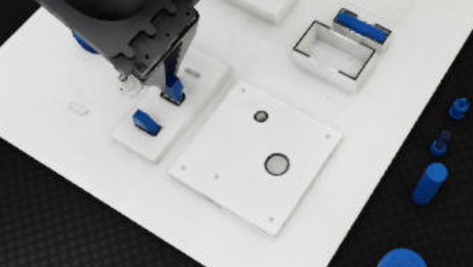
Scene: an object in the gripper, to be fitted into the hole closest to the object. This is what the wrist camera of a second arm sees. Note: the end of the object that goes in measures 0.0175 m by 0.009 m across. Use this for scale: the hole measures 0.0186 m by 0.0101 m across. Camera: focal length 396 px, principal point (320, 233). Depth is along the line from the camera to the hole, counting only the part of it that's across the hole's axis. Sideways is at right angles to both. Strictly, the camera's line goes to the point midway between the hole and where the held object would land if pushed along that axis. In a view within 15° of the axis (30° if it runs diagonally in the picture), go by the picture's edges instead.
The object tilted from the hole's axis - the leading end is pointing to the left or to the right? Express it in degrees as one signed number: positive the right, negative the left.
-1.1

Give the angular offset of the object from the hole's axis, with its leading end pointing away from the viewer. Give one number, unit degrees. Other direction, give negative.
5.8

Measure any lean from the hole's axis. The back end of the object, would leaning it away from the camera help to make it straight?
Yes

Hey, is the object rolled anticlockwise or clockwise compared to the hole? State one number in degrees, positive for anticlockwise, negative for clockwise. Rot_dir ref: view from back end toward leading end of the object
-0.9

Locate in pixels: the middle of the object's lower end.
(173, 93)

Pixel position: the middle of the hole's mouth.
(173, 95)

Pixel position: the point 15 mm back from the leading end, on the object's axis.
(168, 83)

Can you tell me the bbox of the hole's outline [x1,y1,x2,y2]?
[162, 88, 182, 103]

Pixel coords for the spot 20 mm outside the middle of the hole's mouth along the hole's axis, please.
(165, 80)

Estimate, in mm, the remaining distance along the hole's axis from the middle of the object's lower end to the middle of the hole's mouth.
4.2 mm

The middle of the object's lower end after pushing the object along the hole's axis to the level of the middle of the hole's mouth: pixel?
(175, 96)
